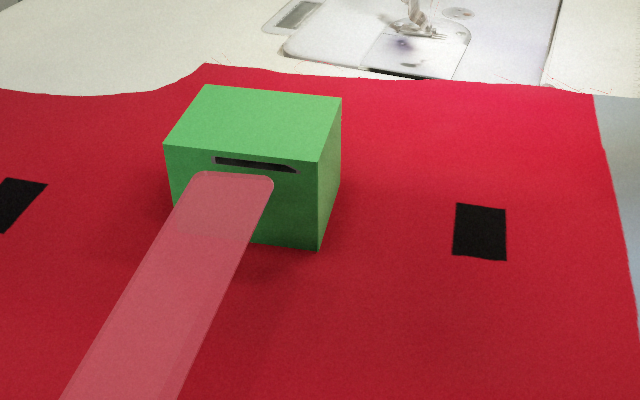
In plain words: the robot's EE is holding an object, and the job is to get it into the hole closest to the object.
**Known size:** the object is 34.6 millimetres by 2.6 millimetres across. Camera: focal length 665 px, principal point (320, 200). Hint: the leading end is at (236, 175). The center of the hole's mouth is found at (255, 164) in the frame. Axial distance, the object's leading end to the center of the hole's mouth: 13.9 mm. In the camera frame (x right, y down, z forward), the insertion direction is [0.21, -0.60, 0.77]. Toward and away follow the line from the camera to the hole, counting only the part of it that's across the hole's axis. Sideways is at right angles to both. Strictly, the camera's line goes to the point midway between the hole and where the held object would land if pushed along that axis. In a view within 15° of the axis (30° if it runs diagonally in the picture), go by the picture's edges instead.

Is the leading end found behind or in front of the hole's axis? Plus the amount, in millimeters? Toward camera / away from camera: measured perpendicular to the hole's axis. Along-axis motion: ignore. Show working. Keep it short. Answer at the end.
Leading end at (236, 175), hole at (255, 164)
Gap along the axis ≈ 13.9 mm
Pushed straight in, it lands at (246, 156)
Its miss has a component of 3.2 px toward the viewer
Scale that way ≈ 1.84 px/mm
Offset = 3.2 / 1.84 = 1.7 mm
=> in front, 1.7 mm
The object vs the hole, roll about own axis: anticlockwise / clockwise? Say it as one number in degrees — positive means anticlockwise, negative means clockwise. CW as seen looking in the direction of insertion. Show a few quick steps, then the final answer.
Across its leading end, its midline runs from (200, 172) to (272, 178)
Matched to the hole, that would run from (199, 169) to (273, 181)
So it's rolled about 6° anticlockwise
=> 6
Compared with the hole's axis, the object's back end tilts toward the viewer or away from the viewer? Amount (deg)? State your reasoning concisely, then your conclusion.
If it were straight, the object would be seen about 41° from end-on
It's seen about 47° from end-on
Its back end leans 47 - 41 = 6° away from the viewer, so its leading end points toward the viewer
=> away, 6 degrees
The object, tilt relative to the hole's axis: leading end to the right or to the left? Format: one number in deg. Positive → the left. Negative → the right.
0
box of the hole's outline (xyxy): [214, 156, 294, 173]
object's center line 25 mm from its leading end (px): (213, 217)
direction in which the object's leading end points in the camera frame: [0.25, -0.67, 0.70]
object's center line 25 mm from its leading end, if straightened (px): (216, 213)
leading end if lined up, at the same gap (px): (245, 184)
